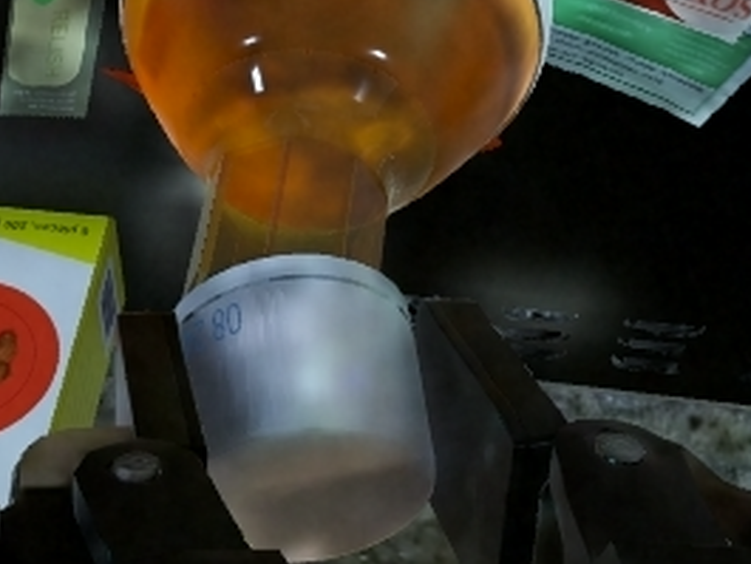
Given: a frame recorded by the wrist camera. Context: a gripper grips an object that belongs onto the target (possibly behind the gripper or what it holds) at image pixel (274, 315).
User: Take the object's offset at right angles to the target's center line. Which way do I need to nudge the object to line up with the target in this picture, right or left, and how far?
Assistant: Left, 1.7 mm
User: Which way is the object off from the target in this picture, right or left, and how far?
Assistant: Right, 1.7 mm
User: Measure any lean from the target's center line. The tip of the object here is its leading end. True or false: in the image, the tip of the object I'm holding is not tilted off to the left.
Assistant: False
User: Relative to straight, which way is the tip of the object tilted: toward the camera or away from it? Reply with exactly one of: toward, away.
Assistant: away
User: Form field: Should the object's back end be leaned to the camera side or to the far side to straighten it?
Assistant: The back end should be leaned 2° to the far side.
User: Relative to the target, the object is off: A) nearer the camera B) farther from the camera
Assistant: A
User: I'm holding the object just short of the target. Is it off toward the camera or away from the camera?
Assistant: It's off toward the camera.
